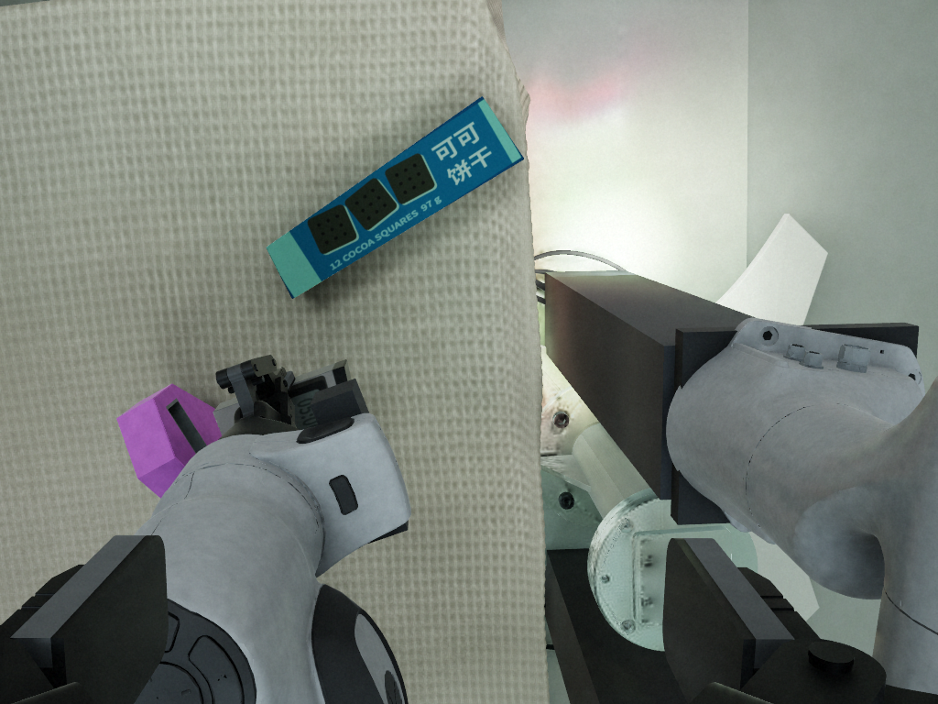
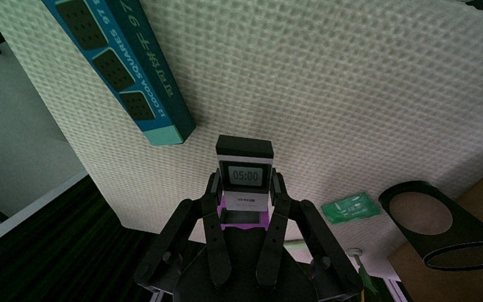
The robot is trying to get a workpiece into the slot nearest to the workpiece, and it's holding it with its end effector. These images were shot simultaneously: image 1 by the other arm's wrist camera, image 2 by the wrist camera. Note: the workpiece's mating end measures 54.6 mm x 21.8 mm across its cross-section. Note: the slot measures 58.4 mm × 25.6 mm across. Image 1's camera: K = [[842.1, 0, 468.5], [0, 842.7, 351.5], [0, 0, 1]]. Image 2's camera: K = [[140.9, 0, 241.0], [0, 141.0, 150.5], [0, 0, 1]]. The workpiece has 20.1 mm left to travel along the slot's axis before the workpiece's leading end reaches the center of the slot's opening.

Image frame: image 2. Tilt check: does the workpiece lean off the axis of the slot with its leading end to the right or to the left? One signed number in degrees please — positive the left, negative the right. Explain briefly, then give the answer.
Leading end at (246, 203)
50 mm back along its center line: (247, 179)
If it were straight, that would be at (239, 178)
The difference has a component of 7.5 px to the right
At about 0.83 px/mm, that's 7.5 / 0.83 = 9.0 mm
Its back end leans asin(9.0 / 50) = 10° that way, so its leading end points to the left
Answer: 10
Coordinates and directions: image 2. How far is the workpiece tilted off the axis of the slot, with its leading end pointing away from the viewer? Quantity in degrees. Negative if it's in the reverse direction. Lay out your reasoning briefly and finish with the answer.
Leading end at (246, 203)
50 mm back along its center line: (247, 179)
If it were straight, that would be at (239, 178)
The difference has a component of 2.8 px toward the viewer
At about 0.6 px/mm, that's 2.8 / 0.6 = 4.7 mm
Its back end leans asin(4.7 / 50) = 5° that way, so its leading end points away from the viewer
Answer: 5
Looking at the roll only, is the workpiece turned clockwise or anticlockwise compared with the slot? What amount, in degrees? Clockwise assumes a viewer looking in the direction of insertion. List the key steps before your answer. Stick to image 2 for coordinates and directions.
Across its leading end, its midline runs from (227, 202) to (266, 204)
Matched to the slot, that would run from (227, 202) to (266, 205)
So it's rolled about 2° anticlockwise
Answer: Anticlockwise, 2 deg
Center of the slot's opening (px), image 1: (194, 437)
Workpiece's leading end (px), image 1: (228, 439)
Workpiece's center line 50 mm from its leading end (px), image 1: (290, 420)
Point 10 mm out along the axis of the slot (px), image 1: (205, 431)
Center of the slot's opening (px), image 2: (239, 214)
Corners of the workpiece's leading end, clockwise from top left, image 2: (228, 196), (265, 197), (266, 211), (226, 210)
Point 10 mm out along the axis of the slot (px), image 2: (237, 211)
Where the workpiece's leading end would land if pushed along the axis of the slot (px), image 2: (249, 211)
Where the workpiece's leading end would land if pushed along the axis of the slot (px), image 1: (205, 452)
